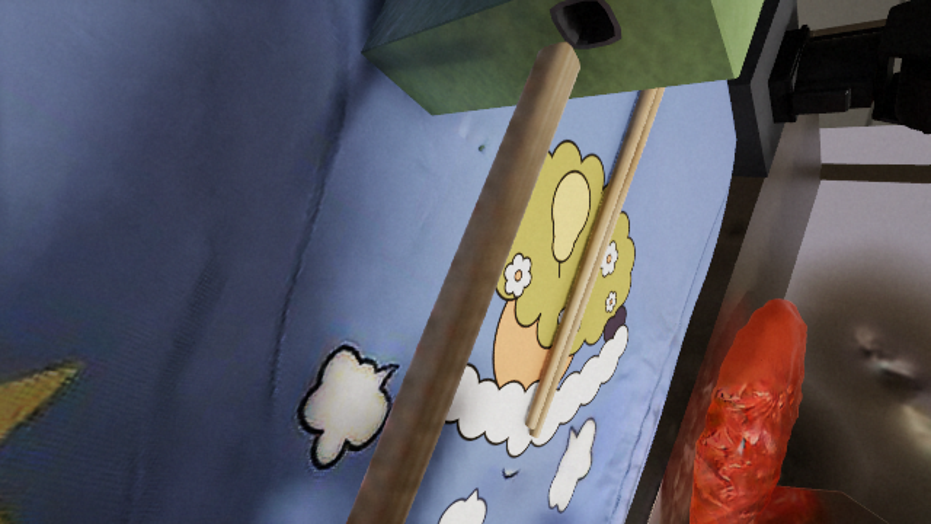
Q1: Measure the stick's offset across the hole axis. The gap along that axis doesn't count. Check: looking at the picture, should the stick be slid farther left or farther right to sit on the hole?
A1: Farther right

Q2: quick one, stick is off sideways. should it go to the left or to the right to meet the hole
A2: to the right

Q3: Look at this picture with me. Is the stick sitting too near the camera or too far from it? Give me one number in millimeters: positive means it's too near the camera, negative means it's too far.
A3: -3.2 mm

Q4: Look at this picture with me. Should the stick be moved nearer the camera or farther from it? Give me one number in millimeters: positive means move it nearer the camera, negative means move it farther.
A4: +3.2 mm

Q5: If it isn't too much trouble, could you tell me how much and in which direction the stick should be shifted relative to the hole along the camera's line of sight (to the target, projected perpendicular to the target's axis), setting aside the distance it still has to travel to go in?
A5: 3.2 mm toward the camera

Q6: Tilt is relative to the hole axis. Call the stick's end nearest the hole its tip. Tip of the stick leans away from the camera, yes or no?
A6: Yes
